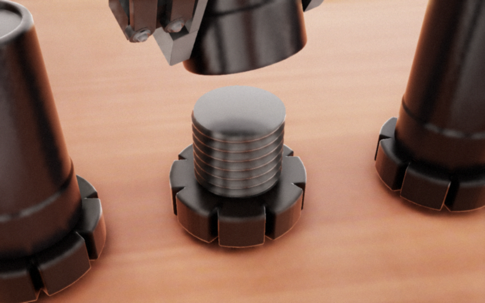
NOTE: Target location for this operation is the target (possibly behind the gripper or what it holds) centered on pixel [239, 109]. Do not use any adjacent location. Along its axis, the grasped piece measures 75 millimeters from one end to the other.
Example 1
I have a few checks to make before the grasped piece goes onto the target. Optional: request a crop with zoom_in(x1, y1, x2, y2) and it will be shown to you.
zoom_in(140, 0, 370, 230)
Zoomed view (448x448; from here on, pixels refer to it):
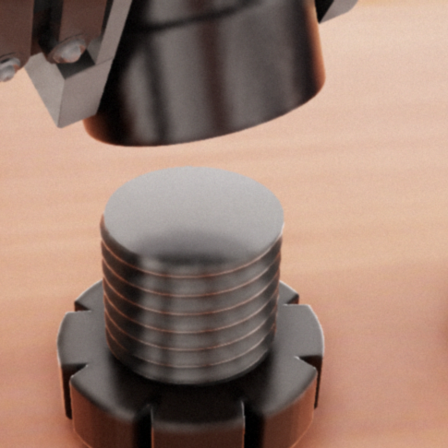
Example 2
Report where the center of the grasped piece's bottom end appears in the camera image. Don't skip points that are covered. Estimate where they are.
x=204, y=101
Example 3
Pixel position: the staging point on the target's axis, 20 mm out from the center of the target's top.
x=194, y=119
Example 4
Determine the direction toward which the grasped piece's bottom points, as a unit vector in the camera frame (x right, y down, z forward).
[0.20, 0.87, 0.45]
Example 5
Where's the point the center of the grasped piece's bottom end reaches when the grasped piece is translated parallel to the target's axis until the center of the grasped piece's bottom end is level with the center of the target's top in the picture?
x=202, y=219
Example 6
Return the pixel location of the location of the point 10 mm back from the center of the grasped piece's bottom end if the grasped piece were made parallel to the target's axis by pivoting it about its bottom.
x=205, y=48
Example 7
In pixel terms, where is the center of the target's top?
x=193, y=212
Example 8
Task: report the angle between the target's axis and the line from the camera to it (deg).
57
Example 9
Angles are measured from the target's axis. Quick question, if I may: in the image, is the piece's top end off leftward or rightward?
It is off 12° leftward.
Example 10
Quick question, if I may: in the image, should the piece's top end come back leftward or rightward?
It should come back 12° rightward.
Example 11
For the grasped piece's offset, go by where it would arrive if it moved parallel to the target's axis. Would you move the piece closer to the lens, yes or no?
No
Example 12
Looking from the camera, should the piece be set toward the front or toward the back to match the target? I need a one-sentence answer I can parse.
It should be set toward the back.
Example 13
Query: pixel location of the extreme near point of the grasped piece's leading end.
x=199, y=142
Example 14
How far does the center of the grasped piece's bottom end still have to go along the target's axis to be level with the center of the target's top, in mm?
24.6 mm
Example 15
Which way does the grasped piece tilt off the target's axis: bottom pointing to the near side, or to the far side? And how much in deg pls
10° to the near side
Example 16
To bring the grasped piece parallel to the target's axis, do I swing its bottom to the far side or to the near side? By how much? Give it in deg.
10° to the far side
